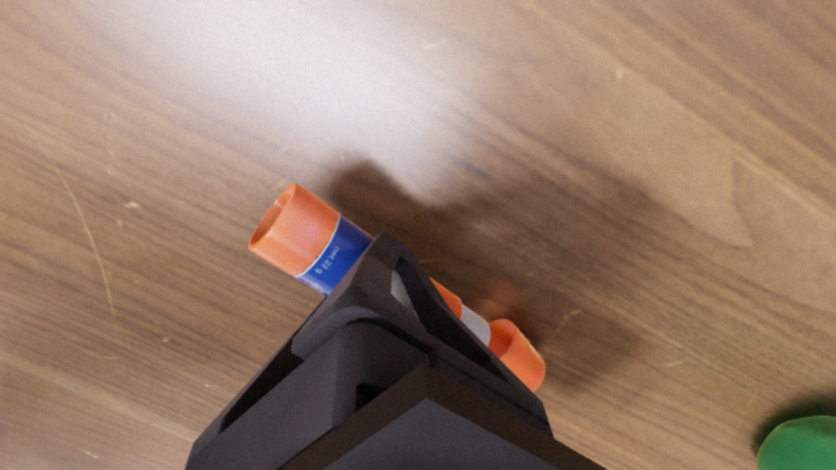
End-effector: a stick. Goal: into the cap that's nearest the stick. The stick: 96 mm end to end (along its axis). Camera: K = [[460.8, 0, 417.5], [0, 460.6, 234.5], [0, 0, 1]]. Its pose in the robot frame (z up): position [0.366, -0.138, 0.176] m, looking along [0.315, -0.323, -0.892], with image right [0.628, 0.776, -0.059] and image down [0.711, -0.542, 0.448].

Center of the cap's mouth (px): (489, 342)
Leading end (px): (468, 343)
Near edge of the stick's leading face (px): (481, 358)
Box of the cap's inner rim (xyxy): [466, 320, 513, 366]
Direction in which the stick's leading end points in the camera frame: [0.72, 0.54, 0.42]
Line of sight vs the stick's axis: 52.3 deg
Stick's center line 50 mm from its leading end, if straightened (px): (391, 260)
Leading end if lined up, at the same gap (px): (474, 326)
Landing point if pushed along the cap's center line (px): (484, 360)

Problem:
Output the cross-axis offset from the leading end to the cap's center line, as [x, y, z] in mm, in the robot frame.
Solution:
[0.0, 3.6, -9.1]

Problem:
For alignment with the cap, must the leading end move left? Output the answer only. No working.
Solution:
No

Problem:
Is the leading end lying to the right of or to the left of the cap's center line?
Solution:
Left

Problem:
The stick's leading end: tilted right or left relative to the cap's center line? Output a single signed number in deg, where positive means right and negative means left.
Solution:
11.0

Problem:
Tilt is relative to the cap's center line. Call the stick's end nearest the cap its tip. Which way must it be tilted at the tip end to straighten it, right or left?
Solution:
left

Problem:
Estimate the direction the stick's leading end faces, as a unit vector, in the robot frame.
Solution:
[0.98, 0.13, -0.18]

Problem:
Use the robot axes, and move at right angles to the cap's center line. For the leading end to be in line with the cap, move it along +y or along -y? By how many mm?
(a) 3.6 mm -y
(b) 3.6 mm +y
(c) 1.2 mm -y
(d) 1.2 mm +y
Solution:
b

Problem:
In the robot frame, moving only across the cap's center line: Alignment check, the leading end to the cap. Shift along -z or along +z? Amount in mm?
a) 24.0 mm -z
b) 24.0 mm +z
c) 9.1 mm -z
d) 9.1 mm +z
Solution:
c

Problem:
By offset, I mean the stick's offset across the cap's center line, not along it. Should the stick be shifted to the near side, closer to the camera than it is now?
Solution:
No

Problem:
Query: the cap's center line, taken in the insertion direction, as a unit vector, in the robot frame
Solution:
[1.00, 0.00, 0.00]

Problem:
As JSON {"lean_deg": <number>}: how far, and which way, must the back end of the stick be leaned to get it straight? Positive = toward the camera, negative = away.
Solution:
{"lean_deg": -6.7}
